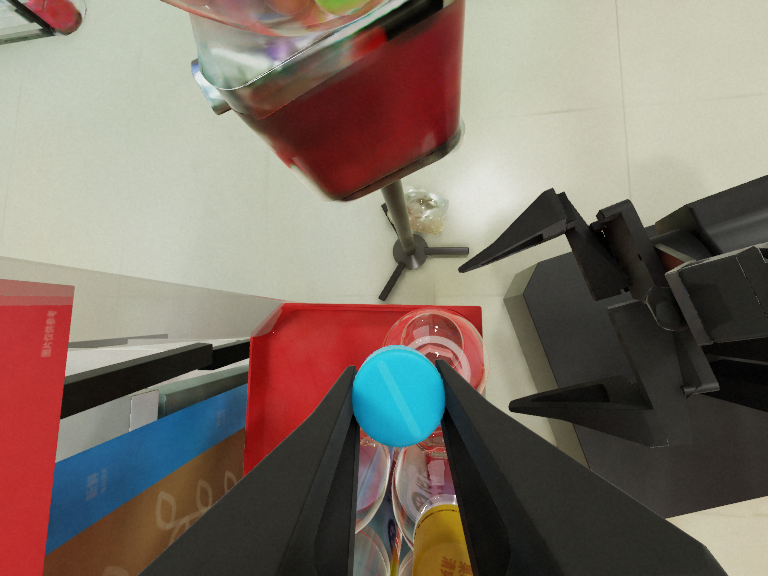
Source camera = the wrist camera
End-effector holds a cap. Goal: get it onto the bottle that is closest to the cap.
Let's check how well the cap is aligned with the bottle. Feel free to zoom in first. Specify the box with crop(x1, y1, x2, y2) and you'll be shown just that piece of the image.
crop(290, 250, 520, 480)
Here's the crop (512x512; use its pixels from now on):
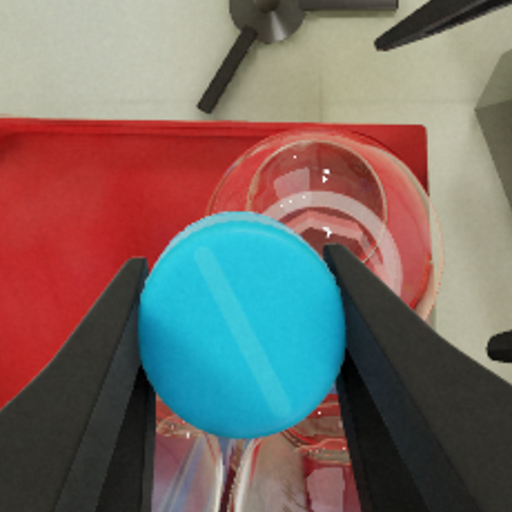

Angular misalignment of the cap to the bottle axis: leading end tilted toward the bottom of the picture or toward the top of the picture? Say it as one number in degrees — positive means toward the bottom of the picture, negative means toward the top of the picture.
2

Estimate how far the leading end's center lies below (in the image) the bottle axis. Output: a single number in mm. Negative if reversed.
1

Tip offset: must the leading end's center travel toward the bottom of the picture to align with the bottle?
No

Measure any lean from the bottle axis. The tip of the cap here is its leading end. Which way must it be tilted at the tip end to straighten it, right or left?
right

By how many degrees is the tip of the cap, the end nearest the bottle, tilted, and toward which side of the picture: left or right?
8° to the left

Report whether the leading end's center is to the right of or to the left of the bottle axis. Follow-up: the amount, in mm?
Left, 13 mm
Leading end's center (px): (238, 303)
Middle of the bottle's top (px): (320, 290)
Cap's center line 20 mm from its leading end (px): (241, 329)
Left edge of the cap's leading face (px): (147, 302)
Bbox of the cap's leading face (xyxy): [147, 211, 328, 398]
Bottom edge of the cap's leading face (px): (238, 398)
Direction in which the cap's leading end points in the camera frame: [0.02, 0.14, 0.99]

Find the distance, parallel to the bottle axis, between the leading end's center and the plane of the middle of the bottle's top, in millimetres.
Unclear from nearly end-on: probably 0 to 10 mm. A side view would help.
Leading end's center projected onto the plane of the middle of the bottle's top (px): (242, 295)
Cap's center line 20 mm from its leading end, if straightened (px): (222, 334)
